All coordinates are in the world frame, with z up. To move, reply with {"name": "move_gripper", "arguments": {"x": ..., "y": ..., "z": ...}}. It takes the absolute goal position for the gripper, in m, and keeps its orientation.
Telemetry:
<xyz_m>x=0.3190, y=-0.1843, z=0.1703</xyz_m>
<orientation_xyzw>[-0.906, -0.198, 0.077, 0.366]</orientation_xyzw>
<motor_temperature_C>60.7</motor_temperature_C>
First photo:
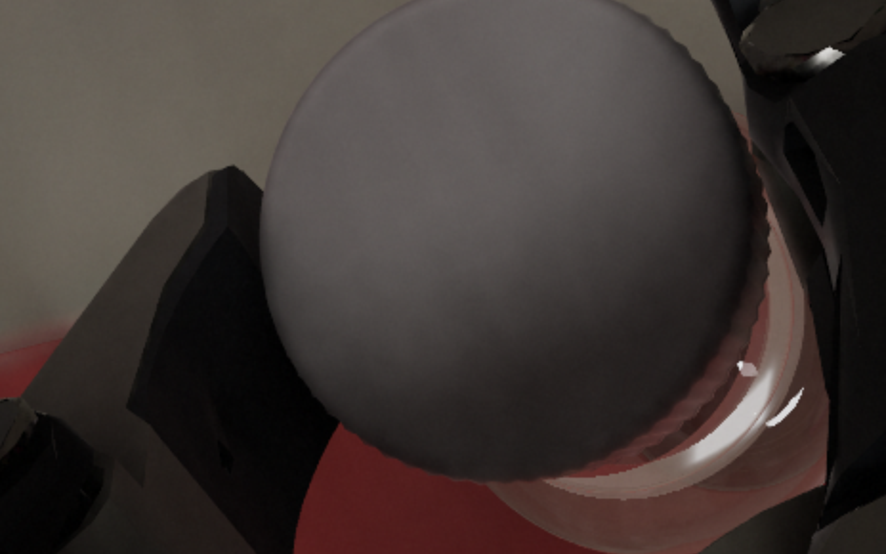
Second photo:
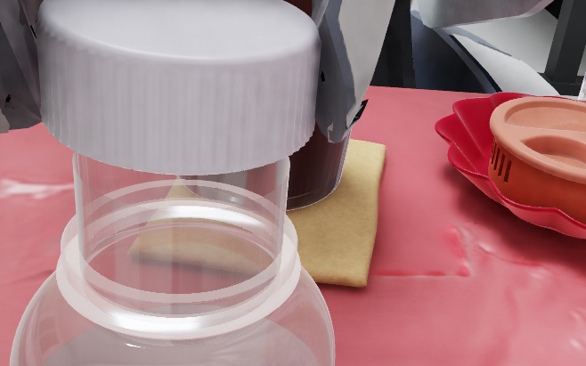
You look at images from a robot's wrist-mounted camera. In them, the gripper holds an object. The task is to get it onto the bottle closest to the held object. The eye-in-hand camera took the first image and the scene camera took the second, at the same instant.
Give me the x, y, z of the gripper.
x=0.3190, y=-0.1843, z=0.1703
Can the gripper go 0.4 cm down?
{"name": "move_gripper", "arguments": {"x": 0.3190, "y": -0.1843, "z": 0.1663}}
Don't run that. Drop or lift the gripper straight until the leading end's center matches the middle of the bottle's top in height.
{"name": "move_gripper", "arguments": {"x": 0.3190, "y": -0.1843, "z": 0.1437}}
